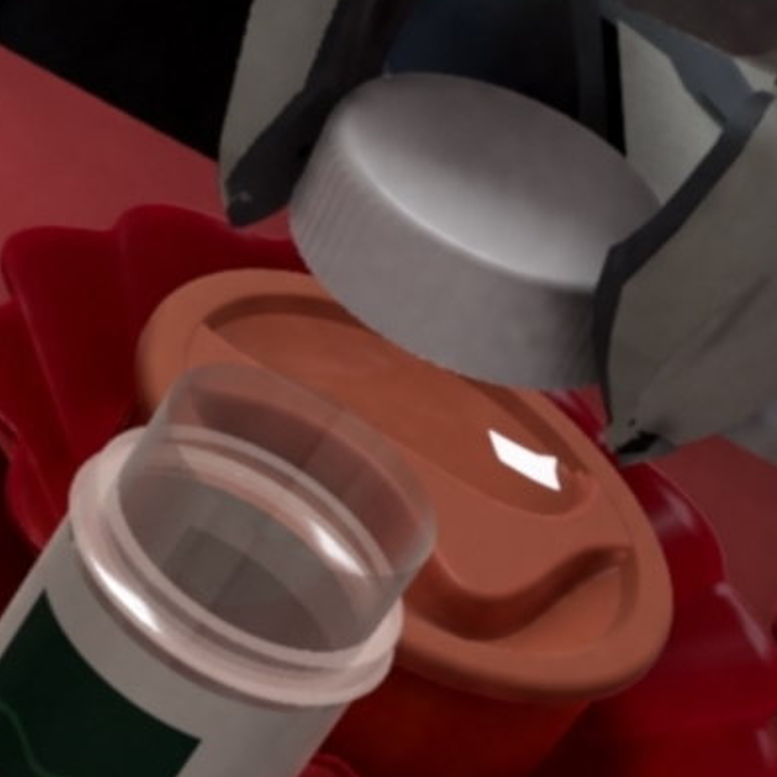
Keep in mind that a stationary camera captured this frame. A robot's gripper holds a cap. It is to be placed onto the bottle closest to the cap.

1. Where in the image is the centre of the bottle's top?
[252, 542]
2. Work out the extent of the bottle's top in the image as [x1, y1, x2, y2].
[94, 422, 405, 669]
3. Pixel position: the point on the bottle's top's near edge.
[198, 622]
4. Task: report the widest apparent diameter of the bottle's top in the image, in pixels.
351 px
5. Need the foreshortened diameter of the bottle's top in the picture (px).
182 px
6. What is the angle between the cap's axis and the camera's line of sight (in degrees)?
60.7 degrees
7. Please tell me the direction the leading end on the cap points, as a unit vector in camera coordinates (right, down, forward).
[-0.37, 0.76, 0.54]
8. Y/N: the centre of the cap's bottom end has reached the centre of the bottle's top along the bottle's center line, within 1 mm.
No
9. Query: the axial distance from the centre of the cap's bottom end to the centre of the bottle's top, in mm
44 mm
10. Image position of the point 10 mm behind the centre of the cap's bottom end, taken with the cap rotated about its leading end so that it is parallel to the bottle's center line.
[510, 205]
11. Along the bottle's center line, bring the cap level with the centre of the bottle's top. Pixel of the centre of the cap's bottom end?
[270, 559]
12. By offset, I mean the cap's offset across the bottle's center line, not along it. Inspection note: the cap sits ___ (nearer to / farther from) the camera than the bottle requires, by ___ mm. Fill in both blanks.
Nearer to, 1 mm
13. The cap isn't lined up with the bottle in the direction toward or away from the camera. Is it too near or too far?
Too near
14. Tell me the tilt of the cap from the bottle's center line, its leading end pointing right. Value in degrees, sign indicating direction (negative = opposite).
7.6
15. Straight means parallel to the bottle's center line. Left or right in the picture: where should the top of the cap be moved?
Right
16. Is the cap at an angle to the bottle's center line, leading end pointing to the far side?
Yes
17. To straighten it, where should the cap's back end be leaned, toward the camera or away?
It should be leaned away from the camera.
